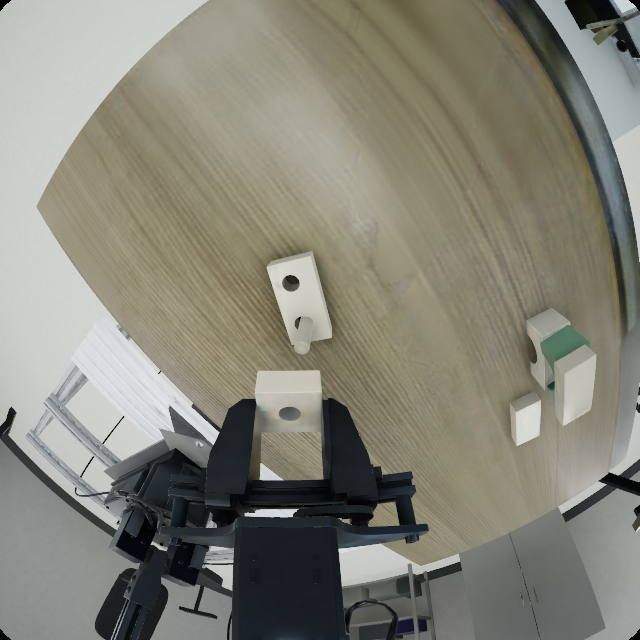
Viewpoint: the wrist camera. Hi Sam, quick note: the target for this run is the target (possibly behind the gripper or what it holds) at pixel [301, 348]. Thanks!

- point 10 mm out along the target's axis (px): (300, 357)
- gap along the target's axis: 33.3 mm
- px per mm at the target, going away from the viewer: 1.5
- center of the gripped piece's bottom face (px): (290, 391)
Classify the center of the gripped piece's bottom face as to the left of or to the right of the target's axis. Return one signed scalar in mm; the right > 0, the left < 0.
-1.8
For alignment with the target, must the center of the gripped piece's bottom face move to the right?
yes
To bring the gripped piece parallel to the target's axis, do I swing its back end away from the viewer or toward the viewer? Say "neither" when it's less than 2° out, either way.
toward
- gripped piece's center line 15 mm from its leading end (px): (289, 414)
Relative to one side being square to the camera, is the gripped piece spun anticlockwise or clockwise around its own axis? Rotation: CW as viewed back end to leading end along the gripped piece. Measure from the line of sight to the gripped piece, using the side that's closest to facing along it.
anticlockwise
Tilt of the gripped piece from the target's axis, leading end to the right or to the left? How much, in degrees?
left, 7°
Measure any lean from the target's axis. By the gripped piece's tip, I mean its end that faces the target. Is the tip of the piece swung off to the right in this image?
No.
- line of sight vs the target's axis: 32°
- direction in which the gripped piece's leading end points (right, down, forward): [-0.06, -0.53, 0.85]
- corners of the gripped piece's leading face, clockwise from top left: (256, 370), (320, 369), (319, 409), (263, 410)
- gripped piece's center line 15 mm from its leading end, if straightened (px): (286, 411)
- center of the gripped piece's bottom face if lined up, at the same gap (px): (295, 383)
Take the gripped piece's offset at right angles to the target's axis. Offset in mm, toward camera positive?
-5.9 mm
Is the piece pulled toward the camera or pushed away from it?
pushed
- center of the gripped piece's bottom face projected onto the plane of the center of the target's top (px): (297, 356)
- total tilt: 9°
